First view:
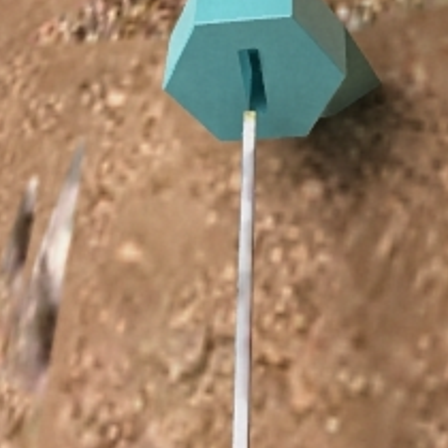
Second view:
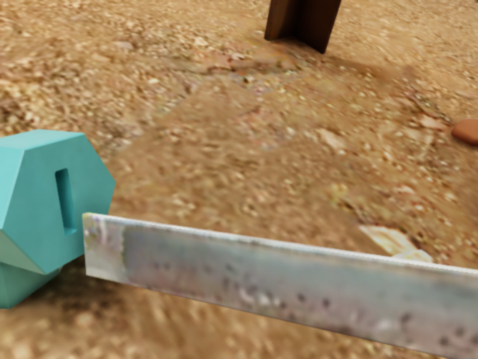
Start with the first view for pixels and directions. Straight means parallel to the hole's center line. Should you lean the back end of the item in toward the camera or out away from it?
away
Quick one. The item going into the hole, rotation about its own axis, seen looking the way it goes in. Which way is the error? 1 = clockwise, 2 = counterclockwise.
1
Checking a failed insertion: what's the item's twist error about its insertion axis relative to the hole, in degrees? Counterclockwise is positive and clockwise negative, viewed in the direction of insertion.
-7°
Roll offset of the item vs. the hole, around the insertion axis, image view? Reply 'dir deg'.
cw 7
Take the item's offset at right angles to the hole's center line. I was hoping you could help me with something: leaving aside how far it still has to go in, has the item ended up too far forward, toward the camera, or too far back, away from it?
back
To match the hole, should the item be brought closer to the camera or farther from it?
Closer
